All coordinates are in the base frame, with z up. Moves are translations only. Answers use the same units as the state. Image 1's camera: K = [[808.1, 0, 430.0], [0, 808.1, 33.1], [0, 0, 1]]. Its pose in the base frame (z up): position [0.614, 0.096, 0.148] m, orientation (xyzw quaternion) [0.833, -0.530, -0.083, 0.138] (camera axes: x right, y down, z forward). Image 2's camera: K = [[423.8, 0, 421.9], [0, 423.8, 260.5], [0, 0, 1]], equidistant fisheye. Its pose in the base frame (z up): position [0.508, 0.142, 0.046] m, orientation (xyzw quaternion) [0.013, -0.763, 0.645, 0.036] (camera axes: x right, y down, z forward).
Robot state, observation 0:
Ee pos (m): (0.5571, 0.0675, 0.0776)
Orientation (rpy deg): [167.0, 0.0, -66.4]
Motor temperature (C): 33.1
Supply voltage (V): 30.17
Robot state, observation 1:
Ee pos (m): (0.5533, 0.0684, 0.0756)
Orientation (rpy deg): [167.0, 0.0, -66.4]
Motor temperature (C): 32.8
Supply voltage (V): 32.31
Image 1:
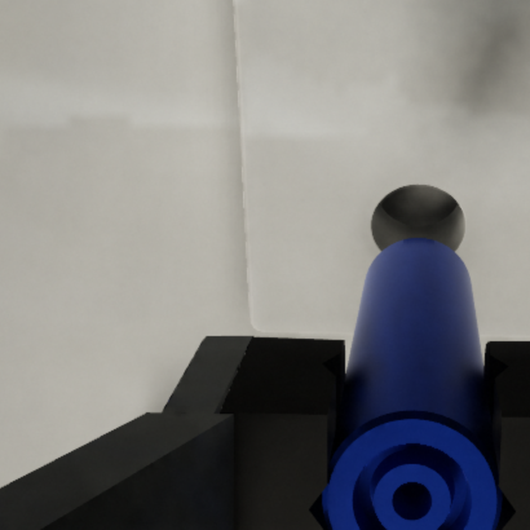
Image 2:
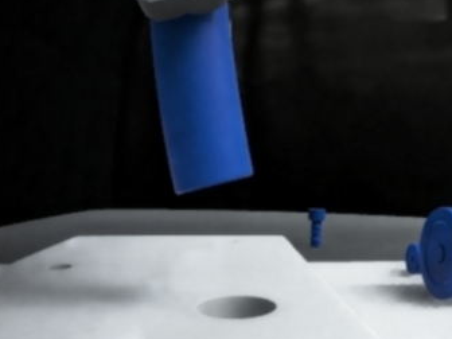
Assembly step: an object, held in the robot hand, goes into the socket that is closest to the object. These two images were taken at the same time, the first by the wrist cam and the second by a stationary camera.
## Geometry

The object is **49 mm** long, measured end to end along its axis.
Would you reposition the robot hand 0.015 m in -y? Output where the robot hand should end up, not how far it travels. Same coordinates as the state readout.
(0.5533, 0.0534, 0.0756)
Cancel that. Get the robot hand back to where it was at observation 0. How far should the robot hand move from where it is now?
(0.0038, -0.0009, 0.0020)
